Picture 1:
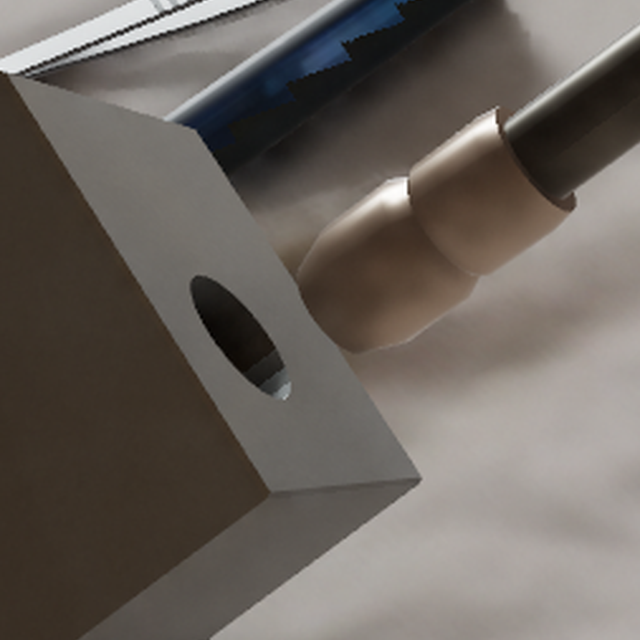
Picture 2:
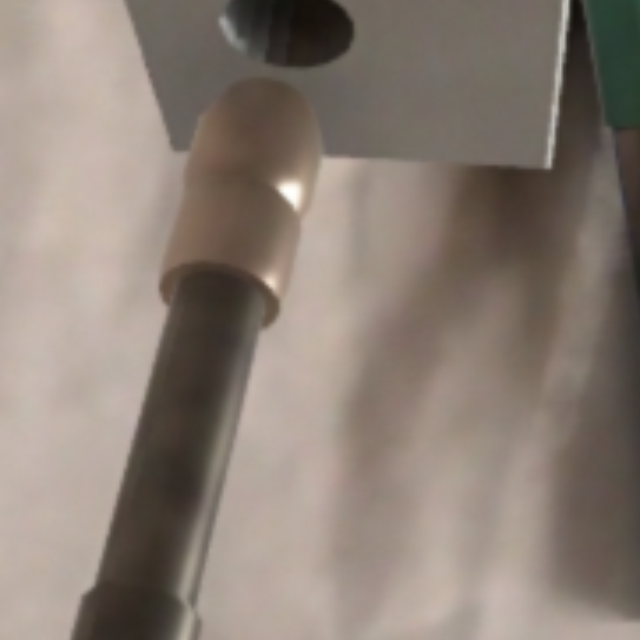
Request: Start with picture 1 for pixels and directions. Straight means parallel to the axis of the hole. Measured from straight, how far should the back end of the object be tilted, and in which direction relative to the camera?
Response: 8°, away from the camera
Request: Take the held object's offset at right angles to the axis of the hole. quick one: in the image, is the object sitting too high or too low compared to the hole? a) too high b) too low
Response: b
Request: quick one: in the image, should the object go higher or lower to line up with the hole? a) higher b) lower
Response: a
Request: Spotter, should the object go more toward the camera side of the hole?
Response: Yes
